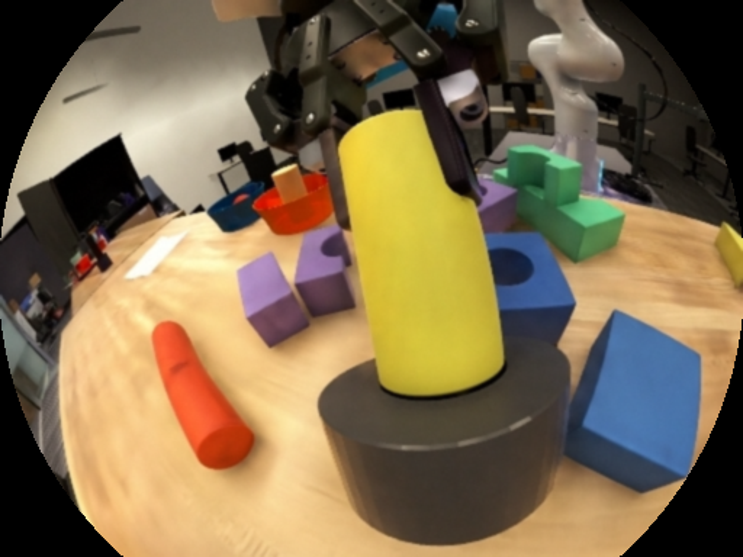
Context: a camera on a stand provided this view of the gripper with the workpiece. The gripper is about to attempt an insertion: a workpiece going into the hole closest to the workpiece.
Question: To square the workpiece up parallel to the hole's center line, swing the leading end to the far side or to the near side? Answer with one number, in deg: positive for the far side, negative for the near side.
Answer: 0.8

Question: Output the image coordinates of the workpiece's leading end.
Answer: (441, 370)

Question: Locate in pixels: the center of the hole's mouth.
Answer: (442, 371)

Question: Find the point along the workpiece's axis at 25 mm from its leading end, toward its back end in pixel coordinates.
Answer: (427, 290)

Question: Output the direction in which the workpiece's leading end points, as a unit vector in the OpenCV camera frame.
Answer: [0.19, 0.98, -0.06]

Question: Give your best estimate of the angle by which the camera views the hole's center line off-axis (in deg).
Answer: 69.3

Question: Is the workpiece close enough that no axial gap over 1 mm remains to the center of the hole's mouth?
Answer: yes

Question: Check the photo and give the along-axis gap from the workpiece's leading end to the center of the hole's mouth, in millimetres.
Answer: 0.3

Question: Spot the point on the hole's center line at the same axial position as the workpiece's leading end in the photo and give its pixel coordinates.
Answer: (441, 370)

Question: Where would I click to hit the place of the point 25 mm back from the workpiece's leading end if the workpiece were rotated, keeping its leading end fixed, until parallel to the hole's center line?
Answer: (428, 290)

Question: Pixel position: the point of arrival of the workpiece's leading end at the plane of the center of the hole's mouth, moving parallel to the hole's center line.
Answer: (441, 371)
